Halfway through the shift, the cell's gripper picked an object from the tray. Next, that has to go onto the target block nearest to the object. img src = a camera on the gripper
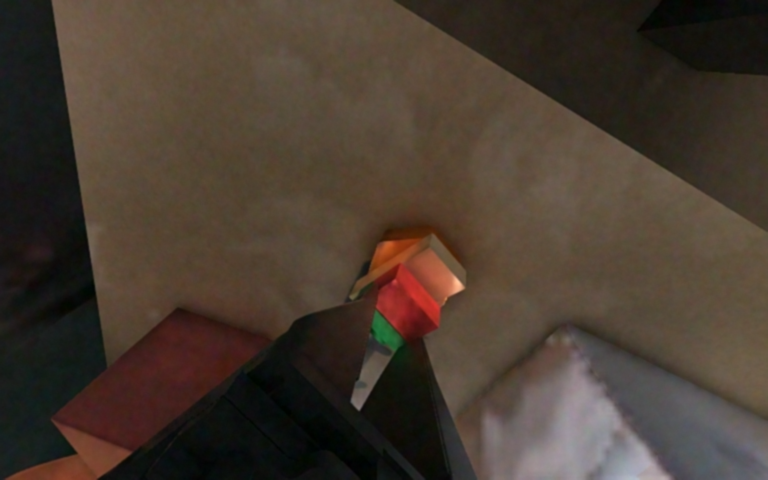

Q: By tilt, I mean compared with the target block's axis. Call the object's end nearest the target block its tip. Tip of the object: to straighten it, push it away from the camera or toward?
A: Toward
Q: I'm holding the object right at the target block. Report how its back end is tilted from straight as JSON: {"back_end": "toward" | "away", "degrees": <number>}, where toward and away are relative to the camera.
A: {"back_end": "toward", "degrees": 6.4}
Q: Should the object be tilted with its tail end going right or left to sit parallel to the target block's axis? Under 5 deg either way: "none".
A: none
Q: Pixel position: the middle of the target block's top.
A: (403,293)
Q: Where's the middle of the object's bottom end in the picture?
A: (400,297)
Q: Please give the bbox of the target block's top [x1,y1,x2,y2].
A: [347, 246, 467, 330]
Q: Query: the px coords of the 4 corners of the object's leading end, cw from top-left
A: (360,288), (401,261), (441,307), (399,330)
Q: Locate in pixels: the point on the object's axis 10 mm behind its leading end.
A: (396,309)
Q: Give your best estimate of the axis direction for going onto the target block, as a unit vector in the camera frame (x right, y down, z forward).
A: [0.24, -0.50, 0.83]
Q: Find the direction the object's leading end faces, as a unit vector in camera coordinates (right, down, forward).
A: [0.21, -0.41, 0.89]
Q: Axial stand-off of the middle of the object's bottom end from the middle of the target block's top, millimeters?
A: 4.2 mm
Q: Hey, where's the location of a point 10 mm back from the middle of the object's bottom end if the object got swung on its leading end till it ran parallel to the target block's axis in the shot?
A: (396,311)
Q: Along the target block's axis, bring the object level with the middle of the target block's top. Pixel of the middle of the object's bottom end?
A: (401,292)
